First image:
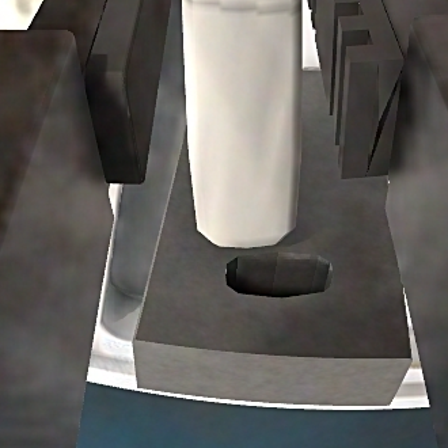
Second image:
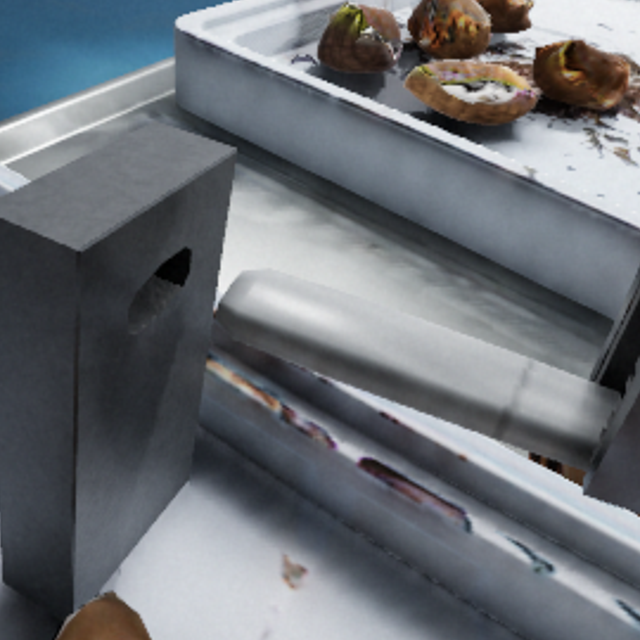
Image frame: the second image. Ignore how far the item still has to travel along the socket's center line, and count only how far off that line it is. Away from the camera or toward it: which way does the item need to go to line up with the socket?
toward
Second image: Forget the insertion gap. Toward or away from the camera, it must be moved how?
Toward the camera
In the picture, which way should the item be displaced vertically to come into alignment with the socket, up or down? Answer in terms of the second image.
Down
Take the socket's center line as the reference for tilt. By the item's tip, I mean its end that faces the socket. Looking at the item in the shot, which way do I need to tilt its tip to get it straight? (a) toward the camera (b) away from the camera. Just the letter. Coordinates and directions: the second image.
b
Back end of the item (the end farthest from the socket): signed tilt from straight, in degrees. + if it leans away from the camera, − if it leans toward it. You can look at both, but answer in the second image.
3°
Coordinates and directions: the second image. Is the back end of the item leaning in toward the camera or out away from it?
away
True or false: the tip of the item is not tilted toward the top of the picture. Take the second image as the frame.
True
